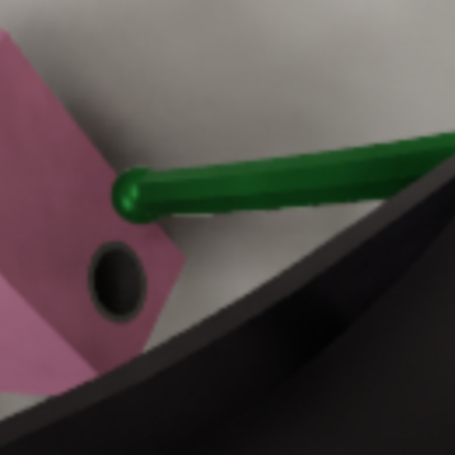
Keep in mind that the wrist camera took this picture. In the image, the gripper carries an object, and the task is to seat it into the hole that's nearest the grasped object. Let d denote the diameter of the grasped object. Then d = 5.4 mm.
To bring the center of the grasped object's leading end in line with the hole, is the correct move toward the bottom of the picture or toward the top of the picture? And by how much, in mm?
7.9 mm down
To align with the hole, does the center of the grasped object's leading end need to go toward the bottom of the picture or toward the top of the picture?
Down
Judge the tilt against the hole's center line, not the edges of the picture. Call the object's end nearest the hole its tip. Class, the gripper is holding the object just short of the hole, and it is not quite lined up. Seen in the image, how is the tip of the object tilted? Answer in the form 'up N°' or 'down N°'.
up 4.7°
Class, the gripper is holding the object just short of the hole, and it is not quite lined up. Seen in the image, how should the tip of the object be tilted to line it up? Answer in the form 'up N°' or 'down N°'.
down 4.7°
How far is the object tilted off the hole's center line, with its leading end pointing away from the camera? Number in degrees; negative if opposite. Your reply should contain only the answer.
6.3
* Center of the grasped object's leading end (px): [120, 196]
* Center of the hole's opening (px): [118, 282]
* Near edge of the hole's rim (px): [94, 286]
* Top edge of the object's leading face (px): [118, 170]
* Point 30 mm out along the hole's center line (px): [413, 241]
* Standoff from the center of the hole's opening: 3.0 mm
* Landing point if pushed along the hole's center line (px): [97, 200]
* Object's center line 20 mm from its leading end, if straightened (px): [307, 160]
